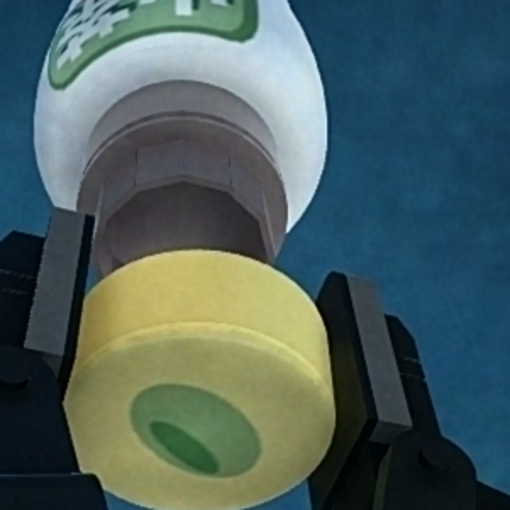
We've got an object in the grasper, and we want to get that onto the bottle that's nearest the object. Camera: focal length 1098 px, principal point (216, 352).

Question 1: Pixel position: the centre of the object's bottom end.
(197, 346)

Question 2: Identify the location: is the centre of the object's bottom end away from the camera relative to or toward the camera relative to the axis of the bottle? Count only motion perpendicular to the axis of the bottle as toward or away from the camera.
toward

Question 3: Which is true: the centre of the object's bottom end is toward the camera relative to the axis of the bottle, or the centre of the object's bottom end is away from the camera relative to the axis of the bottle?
toward

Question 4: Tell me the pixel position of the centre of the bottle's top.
(182, 257)

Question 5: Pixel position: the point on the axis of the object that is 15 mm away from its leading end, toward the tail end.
(196, 417)

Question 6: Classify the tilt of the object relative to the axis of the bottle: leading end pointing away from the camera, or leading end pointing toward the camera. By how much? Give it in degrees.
toward, 8 deg

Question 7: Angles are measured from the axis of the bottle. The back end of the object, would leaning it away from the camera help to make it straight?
No

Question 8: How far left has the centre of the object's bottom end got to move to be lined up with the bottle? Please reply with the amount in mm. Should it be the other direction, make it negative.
+2

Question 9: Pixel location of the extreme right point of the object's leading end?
(326, 346)

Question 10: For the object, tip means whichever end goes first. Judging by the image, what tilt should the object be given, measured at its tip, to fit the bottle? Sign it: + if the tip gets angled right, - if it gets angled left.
-2°

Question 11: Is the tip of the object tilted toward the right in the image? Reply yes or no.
yes

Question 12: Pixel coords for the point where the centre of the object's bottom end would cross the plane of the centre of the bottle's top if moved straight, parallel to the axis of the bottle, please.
(194, 229)

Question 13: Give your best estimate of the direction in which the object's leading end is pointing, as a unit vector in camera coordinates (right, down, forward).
[0.00, -0.69, 0.72]

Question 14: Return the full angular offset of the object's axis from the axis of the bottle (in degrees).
8 deg
